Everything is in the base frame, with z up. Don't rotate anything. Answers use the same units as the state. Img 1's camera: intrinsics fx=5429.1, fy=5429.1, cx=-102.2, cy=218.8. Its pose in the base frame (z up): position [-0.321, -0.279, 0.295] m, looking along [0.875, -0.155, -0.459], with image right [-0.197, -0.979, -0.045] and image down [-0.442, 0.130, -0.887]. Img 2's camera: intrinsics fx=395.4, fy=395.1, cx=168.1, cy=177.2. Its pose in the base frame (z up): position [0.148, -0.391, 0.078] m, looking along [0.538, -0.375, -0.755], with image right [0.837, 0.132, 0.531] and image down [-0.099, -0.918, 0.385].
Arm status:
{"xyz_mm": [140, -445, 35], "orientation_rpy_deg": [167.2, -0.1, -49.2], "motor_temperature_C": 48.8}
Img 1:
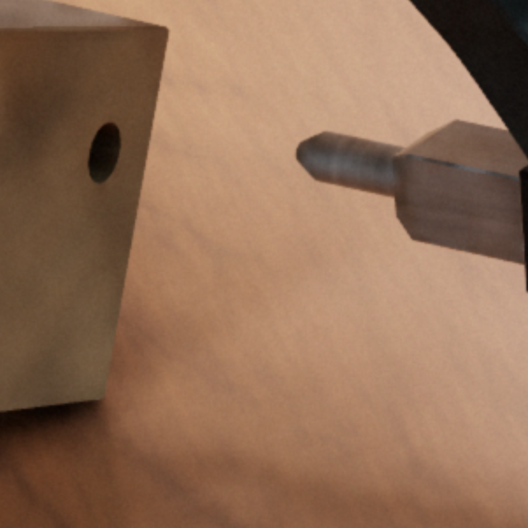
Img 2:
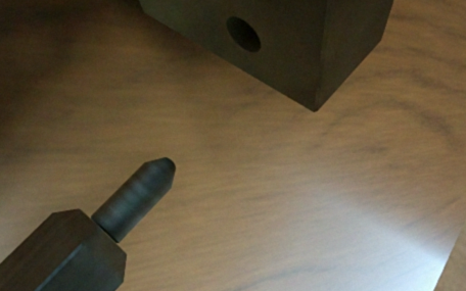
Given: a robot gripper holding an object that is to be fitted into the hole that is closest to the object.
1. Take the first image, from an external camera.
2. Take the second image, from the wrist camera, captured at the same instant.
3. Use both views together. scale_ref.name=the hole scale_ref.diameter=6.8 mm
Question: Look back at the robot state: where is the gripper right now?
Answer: [140, -445, 35]
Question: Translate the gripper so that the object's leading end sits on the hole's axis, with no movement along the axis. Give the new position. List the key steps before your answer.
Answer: Now at [140, -445, 35]
Move by [-3, 3, -4]
x: 140 - 3 = 137
y: -445 + 3 = -442
z: 35 - 4 = 31
So: [137, -442, 31]
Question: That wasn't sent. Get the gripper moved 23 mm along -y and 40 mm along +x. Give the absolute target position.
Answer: [180, -468, 35]
